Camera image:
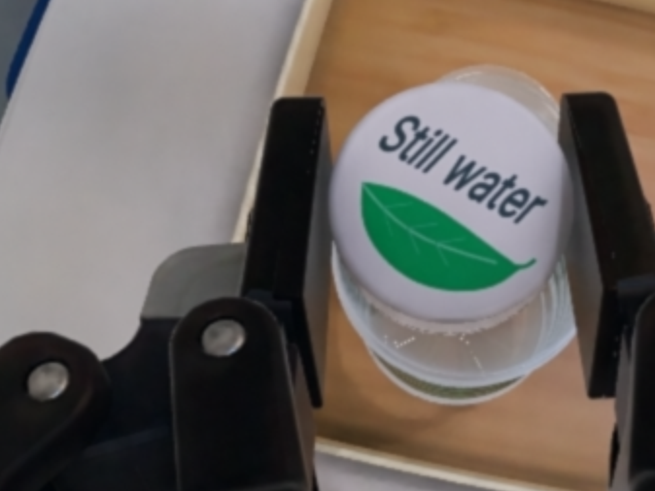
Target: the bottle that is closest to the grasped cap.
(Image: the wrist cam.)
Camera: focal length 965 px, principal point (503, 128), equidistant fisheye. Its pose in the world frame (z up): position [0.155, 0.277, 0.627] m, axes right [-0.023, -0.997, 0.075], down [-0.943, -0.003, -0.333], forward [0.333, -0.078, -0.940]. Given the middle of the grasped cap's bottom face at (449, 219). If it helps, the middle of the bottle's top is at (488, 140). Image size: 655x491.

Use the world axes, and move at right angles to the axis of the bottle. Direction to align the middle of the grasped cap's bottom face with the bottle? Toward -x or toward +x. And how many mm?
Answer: +x, 14 mm
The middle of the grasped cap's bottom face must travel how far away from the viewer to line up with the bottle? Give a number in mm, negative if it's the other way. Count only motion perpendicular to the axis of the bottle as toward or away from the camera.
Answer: 15
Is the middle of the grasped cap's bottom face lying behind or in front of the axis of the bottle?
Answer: in front
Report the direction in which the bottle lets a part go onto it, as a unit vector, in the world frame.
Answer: [0.00, 0.00, -1.00]
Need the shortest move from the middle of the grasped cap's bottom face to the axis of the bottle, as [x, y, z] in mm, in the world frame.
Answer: [13.9, -6.1, 0.0]
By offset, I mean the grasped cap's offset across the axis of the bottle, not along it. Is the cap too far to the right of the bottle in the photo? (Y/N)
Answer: N
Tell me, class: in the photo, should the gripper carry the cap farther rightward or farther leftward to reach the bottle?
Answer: It should carry it farther rightward.
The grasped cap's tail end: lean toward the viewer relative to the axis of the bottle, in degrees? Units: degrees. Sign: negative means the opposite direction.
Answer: 3.9
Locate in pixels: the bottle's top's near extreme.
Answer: (476, 220)
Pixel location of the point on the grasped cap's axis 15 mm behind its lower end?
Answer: (451, 198)
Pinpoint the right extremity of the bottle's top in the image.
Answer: (571, 152)
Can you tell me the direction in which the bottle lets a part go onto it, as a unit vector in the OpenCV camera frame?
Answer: [-0.07, 0.33, 0.94]
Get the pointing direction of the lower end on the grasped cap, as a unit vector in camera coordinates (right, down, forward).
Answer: [-0.07, 0.27, 0.96]
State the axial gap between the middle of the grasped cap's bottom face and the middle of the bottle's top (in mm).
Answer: 6 mm
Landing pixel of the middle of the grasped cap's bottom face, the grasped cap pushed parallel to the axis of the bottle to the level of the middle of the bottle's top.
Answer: (448, 228)
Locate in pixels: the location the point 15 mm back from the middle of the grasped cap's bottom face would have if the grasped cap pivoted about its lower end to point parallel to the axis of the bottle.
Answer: (451, 191)
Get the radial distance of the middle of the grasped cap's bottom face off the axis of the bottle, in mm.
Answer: 15 mm
